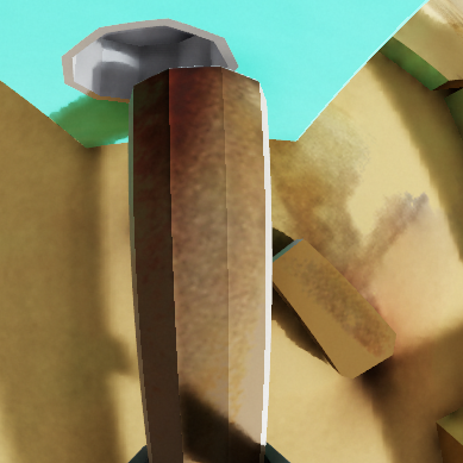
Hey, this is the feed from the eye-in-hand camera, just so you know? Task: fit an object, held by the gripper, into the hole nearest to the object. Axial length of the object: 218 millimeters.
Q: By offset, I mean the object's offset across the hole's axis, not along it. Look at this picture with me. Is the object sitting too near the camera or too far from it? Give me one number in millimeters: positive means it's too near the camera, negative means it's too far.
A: -10 mm
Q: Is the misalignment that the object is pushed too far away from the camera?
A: Yes
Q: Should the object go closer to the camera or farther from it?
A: Closer
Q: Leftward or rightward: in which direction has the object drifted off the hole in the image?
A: Rightward
